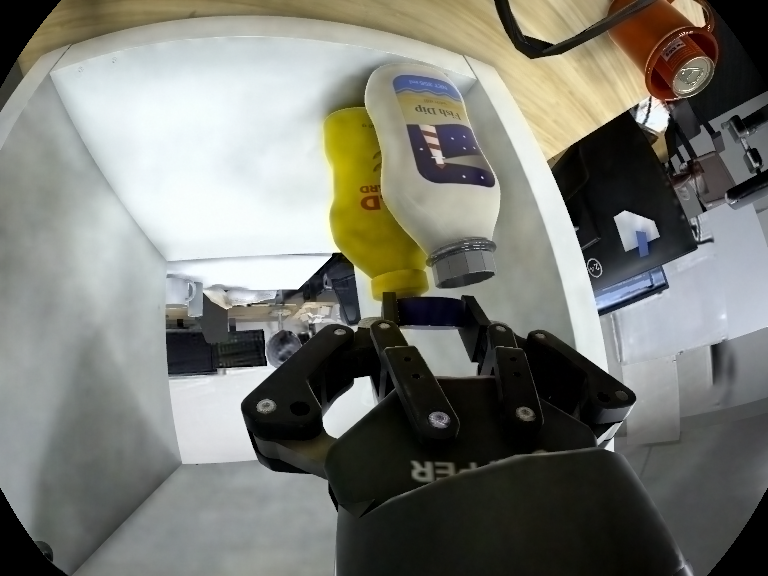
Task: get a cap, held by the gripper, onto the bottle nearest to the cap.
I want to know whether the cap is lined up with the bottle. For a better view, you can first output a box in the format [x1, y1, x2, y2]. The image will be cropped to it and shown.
[300, 140, 550, 390]
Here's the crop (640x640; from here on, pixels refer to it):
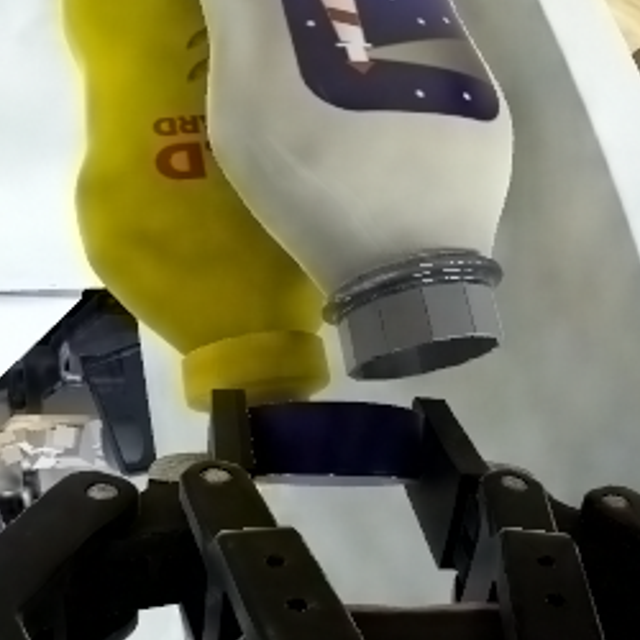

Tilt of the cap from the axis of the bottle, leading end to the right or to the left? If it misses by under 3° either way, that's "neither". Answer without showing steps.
Right

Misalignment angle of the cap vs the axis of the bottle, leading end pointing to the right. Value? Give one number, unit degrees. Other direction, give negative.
+12

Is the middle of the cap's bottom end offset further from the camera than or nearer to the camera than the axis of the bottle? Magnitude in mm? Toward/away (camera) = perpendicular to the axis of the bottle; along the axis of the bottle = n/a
Can't tell exactly from this view: somewhere between 2.0 mm nearer and 9.0 mm further. A closer look or another angle would help.

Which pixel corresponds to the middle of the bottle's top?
(426, 359)

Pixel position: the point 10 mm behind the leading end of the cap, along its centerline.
(329, 461)

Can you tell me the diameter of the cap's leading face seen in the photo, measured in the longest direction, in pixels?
184 px

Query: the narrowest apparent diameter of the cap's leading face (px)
28 px

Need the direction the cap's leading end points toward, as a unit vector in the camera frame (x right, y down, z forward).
[0.04, -0.98, 0.19]

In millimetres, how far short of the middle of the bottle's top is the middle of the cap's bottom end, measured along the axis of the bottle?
6.6 mm

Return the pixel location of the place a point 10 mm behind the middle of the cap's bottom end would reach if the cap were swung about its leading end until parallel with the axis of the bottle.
(339, 461)

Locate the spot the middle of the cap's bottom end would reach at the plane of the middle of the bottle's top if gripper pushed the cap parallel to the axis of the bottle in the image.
(324, 386)
